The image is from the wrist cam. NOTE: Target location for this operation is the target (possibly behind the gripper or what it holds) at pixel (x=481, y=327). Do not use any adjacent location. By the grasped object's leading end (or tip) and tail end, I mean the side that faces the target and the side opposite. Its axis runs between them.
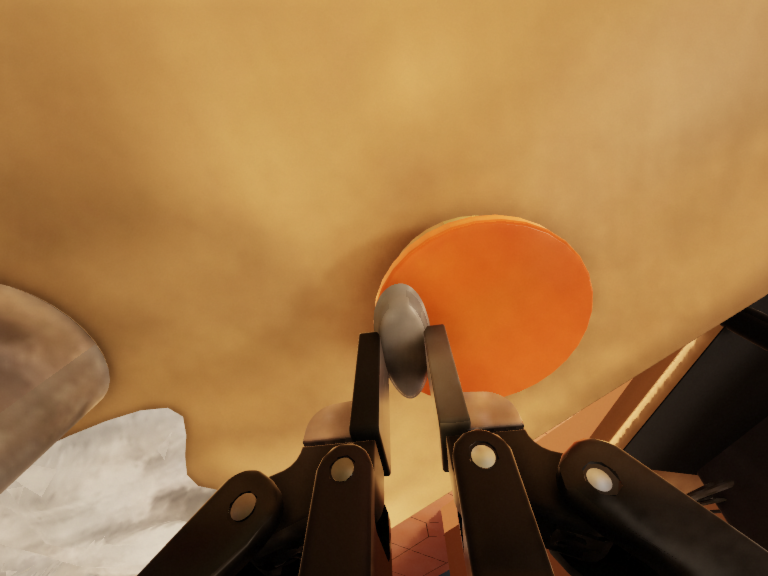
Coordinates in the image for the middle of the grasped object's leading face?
[405, 347]
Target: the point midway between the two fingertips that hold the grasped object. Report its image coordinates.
[405, 354]
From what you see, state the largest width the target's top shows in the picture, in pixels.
226 px
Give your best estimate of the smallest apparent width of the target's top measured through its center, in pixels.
176 px
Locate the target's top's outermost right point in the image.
[595, 299]
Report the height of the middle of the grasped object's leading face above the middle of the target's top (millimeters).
6.9 mm
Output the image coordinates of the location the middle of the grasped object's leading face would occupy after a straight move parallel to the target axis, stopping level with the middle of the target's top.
[404, 335]
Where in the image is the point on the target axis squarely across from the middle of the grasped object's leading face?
[486, 338]
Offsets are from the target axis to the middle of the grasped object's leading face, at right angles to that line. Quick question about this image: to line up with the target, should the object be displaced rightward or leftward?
It should be displaced rightward.
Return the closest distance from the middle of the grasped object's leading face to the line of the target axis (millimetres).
28.1 mm
